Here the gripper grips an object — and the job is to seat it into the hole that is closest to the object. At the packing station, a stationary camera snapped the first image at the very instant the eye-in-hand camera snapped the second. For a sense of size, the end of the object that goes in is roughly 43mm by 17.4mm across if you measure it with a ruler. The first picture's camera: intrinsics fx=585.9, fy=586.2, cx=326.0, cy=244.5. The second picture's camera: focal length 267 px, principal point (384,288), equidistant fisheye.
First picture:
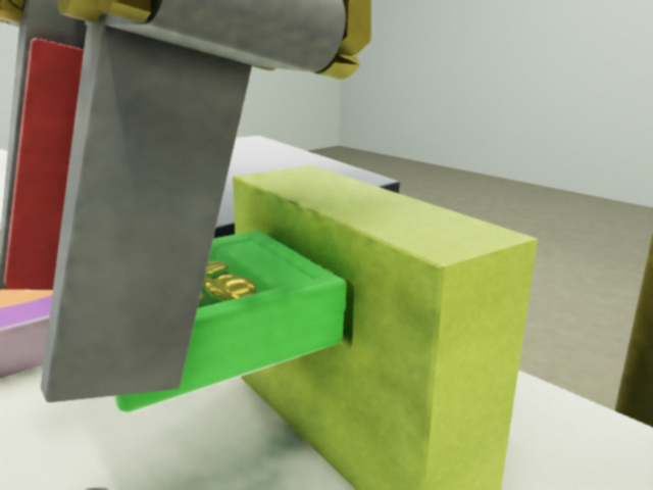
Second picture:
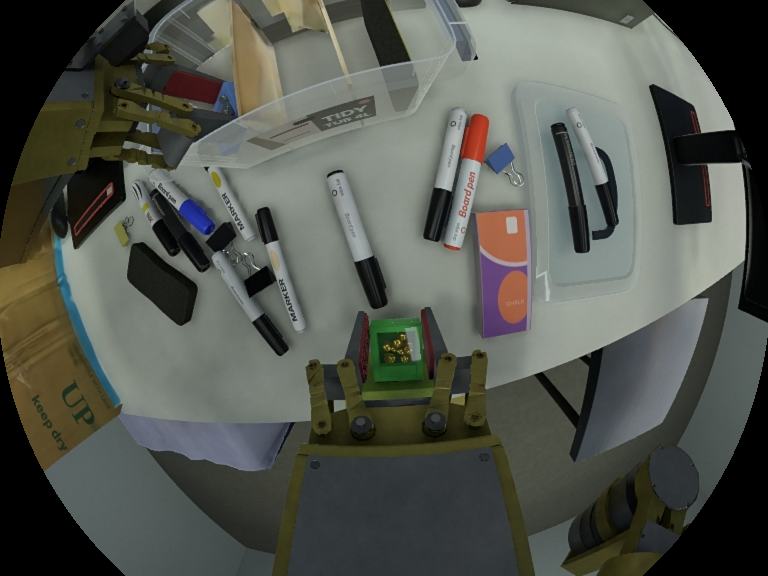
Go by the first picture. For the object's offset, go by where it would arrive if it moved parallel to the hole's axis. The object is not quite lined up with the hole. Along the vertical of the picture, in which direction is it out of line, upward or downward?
Upward
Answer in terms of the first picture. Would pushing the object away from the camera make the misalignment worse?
No
